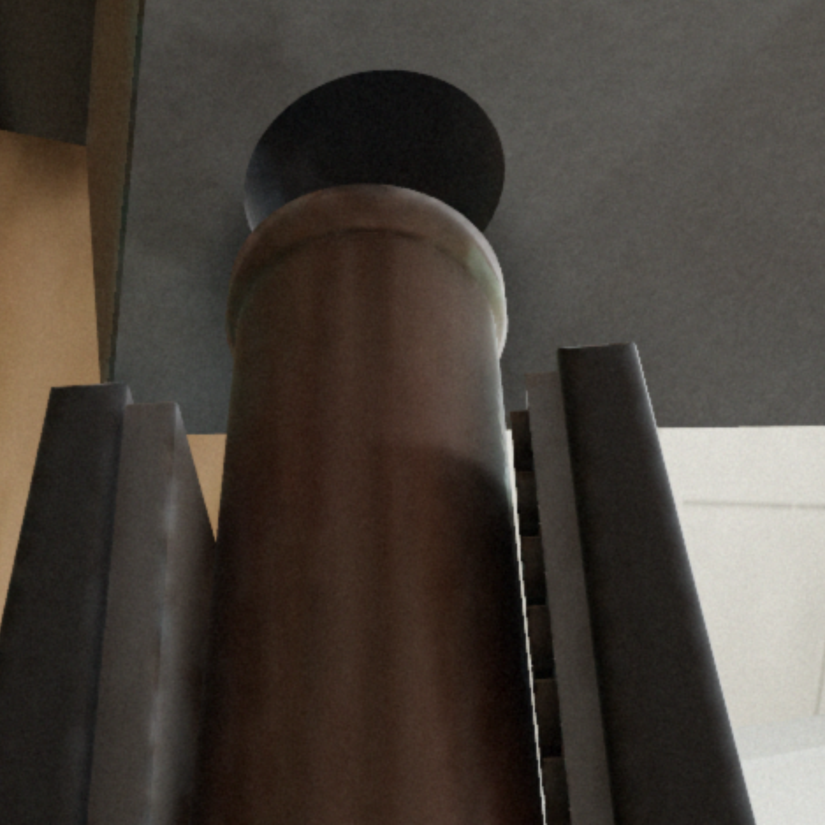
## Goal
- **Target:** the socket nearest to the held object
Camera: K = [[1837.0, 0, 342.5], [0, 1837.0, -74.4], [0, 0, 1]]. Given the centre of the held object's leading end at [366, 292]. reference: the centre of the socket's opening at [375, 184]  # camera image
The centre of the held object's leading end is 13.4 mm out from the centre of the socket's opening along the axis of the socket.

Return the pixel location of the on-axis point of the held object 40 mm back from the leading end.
[366, 741]

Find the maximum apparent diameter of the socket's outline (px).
264 px

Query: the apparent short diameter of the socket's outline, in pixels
217 px

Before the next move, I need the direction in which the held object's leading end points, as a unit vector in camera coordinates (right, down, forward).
[0.01, -0.45, 0.89]

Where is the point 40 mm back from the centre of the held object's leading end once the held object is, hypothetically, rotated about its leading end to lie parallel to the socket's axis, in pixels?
[486, 724]

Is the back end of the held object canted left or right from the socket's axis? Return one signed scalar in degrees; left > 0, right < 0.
+10

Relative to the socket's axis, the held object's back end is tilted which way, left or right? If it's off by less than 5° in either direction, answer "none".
left
